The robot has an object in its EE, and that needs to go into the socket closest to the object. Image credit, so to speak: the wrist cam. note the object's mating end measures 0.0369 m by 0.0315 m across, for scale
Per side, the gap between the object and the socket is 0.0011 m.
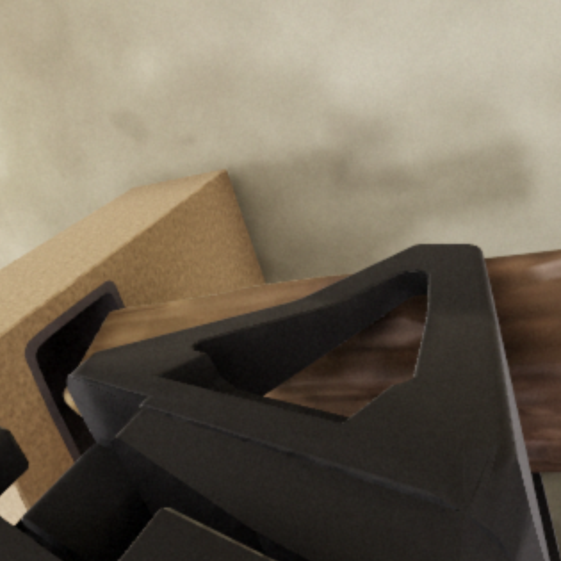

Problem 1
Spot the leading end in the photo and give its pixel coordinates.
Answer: (119, 387)
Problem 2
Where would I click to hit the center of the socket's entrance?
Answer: (98, 374)
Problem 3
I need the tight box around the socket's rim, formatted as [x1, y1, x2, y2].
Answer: [31, 287, 153, 470]
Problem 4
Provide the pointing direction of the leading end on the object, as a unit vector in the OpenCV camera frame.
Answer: [-0.82, 0.23, 0.52]
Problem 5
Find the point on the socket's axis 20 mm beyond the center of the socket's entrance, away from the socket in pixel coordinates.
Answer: (149, 376)
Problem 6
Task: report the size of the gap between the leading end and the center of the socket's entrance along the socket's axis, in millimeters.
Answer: 6.3 mm
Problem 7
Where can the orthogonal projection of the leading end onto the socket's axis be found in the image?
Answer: (113, 374)
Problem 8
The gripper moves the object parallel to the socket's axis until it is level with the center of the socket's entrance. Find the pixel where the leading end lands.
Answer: (103, 386)
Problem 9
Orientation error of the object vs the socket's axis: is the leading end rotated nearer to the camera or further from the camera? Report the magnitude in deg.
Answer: Nearer, 1°
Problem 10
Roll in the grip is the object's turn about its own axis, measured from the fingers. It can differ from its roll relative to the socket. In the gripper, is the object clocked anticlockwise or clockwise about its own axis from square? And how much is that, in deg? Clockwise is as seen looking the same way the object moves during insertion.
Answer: Anticlockwise, 13°
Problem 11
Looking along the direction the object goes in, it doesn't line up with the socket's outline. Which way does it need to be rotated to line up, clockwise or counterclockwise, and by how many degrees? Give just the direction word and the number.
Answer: clockwise 18
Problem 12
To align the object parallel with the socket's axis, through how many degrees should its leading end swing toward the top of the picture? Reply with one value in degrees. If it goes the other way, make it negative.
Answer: 5
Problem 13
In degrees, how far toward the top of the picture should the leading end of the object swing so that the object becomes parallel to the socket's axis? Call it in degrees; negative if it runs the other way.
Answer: 5
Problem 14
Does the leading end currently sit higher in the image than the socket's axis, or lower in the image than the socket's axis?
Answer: Lower
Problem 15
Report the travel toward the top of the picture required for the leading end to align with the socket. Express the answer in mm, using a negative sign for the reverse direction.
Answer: 3.5
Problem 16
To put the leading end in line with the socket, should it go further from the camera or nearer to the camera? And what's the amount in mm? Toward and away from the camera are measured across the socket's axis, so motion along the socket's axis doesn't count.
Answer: Nearer, 2.7 mm
